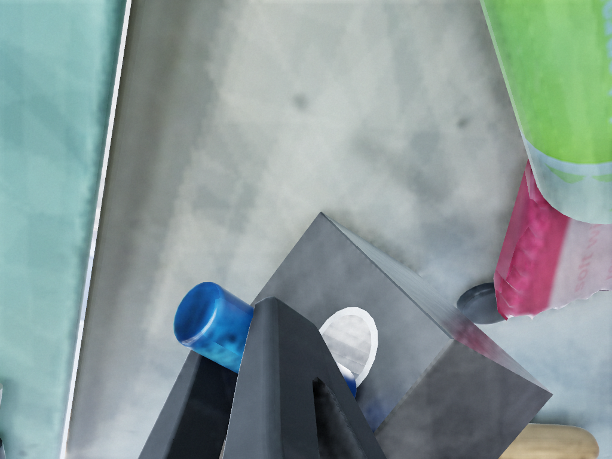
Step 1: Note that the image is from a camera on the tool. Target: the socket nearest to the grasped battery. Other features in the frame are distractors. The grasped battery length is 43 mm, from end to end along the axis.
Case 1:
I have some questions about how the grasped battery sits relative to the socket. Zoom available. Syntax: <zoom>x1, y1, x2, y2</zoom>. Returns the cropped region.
<zoom>180, 179, 460, 459</zoom>
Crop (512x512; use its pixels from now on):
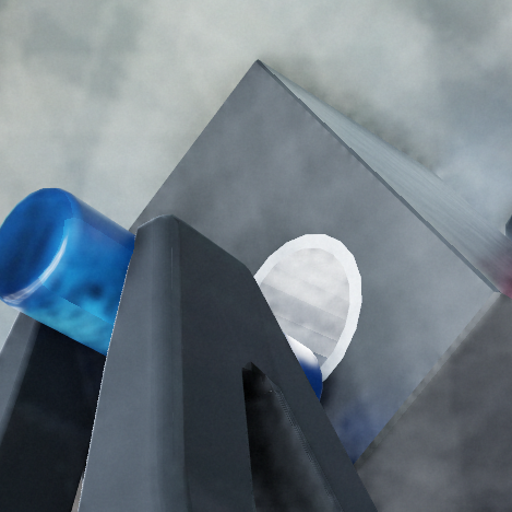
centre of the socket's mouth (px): (295, 314)
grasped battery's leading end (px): (287, 393)
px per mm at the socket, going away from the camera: 6.3
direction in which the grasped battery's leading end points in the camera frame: [0.55, 0.48, 0.68]
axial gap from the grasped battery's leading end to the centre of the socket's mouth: 2 mm
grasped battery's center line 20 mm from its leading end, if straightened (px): (157, 345)
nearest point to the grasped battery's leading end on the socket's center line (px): (284, 309)
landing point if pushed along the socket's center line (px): (299, 397)
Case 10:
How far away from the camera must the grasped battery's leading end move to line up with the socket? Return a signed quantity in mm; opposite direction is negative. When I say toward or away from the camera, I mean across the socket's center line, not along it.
+5
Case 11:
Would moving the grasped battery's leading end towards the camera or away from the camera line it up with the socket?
away
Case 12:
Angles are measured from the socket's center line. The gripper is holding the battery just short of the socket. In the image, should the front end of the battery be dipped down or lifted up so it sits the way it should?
up
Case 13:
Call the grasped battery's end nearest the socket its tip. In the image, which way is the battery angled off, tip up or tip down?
Tip down
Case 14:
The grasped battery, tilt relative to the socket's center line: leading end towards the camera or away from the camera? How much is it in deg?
7° away
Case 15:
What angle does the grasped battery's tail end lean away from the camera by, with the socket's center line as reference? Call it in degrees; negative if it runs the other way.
-7
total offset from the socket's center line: 10 mm
